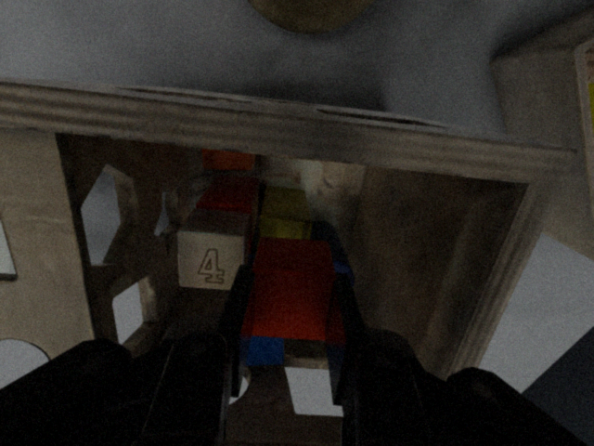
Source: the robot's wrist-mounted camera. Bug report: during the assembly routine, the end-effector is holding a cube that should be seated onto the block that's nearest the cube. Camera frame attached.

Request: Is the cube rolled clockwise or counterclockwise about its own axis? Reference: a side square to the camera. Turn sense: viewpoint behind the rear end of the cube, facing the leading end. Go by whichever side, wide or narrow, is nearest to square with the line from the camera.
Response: Clockwise
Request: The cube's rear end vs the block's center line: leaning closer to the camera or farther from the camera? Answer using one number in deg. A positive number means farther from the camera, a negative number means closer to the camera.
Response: -1
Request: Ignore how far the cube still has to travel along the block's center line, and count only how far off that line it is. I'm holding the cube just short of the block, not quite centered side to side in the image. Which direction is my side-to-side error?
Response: Rightward.
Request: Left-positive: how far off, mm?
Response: -4 mm
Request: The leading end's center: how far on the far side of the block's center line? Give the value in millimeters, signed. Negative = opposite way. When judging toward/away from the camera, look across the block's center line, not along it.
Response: -5
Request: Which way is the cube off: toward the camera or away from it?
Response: Toward the camera, 5 mm.
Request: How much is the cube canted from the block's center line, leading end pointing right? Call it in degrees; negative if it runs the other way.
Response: 3
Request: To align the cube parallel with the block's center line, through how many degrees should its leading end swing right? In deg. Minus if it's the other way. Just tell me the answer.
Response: -3
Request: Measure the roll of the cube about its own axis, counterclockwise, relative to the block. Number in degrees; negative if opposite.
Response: 3
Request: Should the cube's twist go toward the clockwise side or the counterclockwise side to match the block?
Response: clockwise
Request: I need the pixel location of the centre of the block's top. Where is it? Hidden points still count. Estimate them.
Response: (283, 242)
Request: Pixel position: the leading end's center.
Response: (292, 267)
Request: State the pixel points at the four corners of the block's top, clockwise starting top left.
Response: (259, 215), (312, 221), (305, 266), (255, 261)
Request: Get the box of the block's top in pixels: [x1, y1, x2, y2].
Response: [255, 215, 312, 266]
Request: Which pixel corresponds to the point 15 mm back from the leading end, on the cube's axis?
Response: (291, 288)
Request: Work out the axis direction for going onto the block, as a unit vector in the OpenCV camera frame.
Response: [-0.04, -0.40, 0.92]
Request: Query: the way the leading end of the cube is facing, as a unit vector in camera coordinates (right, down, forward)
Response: [0.01, -0.39, 0.92]
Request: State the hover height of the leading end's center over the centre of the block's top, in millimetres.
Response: 35
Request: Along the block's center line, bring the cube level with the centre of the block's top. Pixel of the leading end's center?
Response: (290, 233)
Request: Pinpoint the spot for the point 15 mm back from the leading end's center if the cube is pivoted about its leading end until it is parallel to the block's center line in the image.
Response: (293, 288)
